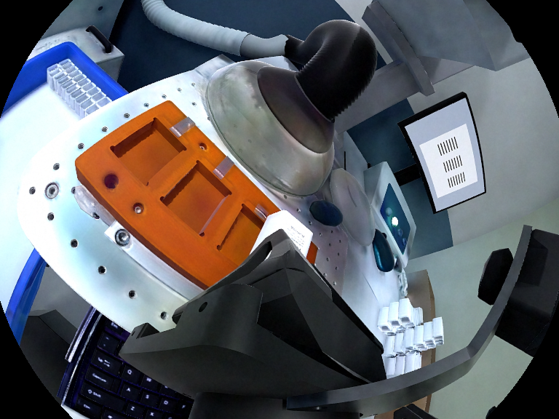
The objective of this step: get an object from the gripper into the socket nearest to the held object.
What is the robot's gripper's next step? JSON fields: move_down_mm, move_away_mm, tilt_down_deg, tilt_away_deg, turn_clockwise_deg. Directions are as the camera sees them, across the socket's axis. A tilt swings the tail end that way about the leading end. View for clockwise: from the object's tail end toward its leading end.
{"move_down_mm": -14.6, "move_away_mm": -8.3, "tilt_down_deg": -5, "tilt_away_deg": 9, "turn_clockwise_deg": 4}
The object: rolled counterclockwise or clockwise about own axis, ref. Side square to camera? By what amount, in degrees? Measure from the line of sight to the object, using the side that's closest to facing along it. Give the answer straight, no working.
Clockwise, 35°
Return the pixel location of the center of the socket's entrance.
(248, 239)
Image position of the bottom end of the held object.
(271, 251)
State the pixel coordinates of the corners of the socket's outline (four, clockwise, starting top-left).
(242, 202), (274, 231), (255, 278), (215, 248)
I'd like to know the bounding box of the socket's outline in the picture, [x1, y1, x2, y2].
[215, 202, 274, 278]
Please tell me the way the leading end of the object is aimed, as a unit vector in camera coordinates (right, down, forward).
[-0.62, 0.23, 0.75]
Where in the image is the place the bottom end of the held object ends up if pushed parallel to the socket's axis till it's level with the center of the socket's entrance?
(261, 254)
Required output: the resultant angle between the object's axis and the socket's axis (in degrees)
10°
